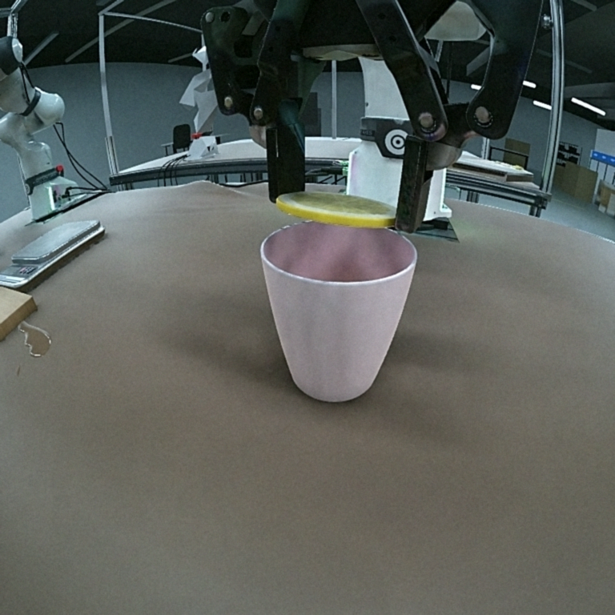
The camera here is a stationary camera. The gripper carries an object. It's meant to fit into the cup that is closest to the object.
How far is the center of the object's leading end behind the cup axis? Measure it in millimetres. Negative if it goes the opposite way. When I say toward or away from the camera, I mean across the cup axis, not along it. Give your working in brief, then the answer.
Lower end at (339, 210), cup at (339, 243)
Gap along the axis ≈ 16.5 mm
Pushed straight in, it lands at (338, 243)
Its miss has a component of 0.6 px away from the viewer
Scale that way ≈ 0.82 px/mm
Offset = 0.6 / 0.82 = 0.7 mm
Answer: +0.7
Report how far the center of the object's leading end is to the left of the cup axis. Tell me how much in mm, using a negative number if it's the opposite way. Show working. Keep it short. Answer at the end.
Lower end at (339, 210), cup at (339, 243)
Gap along the axis ≈ 16.5 mm
Pushed straight in, it lands at (338, 243)
Its miss has a component of 0.4 px to the left
Scale that way ≈ 2.1 px/mm
Offset = 0.4 / 2.1 = 0.2 mm
Answer: +0.2
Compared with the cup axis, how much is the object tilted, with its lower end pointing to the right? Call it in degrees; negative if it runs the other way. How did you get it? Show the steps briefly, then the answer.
Lower end at (339, 210)
10 mm back along its center line: (342, 188)
If it were straight, that would be at (340, 189)
The difference has a component of 2.1 px to the right
At about 2.25 px/mm, that's 2.1 / 2.25 = 0.9 mm
Its back end leans asin(0.9 / 10) = 5° that way, so its lower end points to the left
Answer: -5
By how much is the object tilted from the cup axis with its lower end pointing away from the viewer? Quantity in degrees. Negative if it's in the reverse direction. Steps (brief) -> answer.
If it were straight, the object would be seen about 73° from end-on
It's seen about 79° from end-on
Its back end leans 79 - 73 = 6° away from the viewer, so its lower end points toward the viewer
Answer: -6
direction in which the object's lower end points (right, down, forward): [-0.08, 0.86, 0.51]
